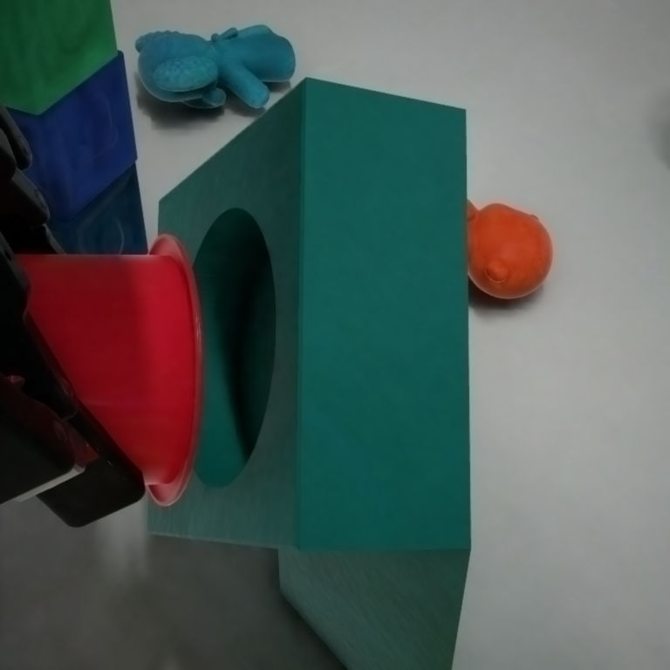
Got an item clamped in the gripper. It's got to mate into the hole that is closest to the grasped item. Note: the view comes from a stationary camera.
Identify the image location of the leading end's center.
[170, 369]

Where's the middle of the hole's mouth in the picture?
[220, 347]

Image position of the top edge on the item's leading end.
[172, 235]

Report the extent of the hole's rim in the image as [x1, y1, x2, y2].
[177, 207, 276, 488]

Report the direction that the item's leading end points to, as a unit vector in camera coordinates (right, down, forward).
[0.92, 0.01, 0.38]

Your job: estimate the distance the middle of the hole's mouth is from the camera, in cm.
28.0 cm

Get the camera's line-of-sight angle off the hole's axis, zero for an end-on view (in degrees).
70°

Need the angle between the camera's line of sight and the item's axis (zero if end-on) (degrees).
76°

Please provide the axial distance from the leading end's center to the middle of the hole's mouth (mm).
12.5 mm

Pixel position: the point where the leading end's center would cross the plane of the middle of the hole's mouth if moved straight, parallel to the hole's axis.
[215, 372]

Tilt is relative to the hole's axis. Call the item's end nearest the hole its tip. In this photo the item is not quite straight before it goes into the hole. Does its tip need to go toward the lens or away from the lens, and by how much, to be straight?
Away from the lens, 4°

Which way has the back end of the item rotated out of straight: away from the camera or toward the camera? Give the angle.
Away from the camera, 4°

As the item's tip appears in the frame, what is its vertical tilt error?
Tip tilted up

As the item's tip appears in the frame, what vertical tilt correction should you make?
Tip tilted down

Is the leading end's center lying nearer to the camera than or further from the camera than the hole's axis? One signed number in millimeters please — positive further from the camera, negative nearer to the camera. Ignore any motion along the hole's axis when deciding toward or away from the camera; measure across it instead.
2.3

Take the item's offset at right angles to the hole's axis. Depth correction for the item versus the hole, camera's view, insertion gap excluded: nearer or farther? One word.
nearer

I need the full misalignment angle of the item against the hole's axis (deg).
5°
